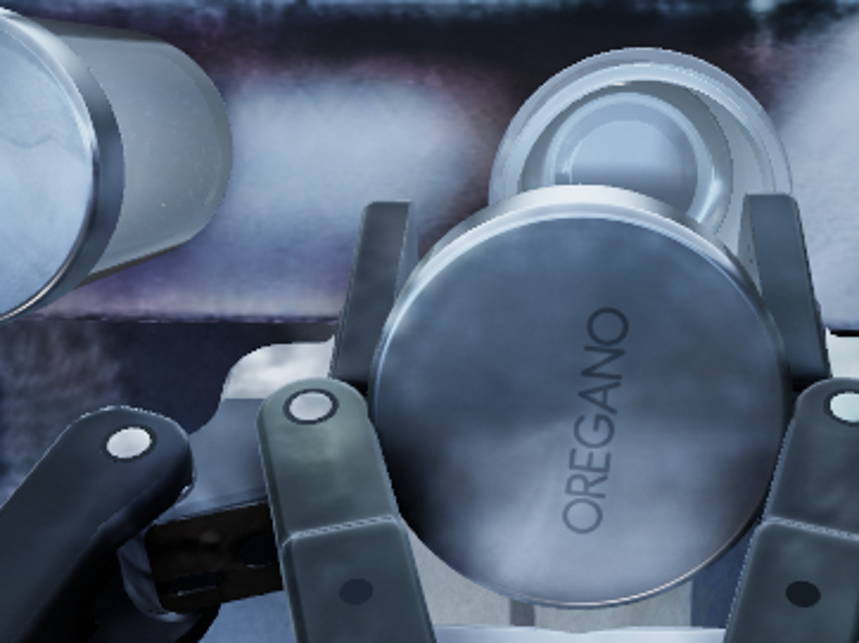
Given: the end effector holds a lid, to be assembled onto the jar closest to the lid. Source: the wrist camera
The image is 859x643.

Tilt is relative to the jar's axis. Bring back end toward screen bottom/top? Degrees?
Toward screen top, 5°

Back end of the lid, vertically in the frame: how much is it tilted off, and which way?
5°, down

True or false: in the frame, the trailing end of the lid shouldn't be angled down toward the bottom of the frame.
True

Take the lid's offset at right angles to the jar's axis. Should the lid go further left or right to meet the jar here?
right

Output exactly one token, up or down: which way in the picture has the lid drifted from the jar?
down

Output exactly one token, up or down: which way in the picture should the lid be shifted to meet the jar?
up

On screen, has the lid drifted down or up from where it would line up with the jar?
Down
